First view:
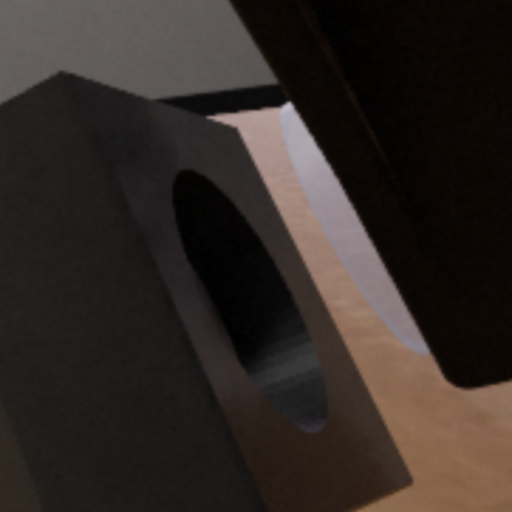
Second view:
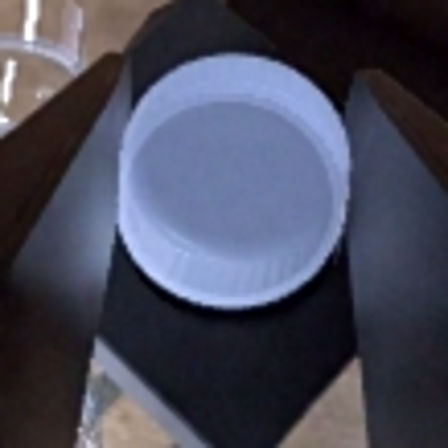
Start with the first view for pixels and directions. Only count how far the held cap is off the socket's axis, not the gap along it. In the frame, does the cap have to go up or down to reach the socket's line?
It has to go down in the frame.
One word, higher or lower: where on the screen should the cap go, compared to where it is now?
lower
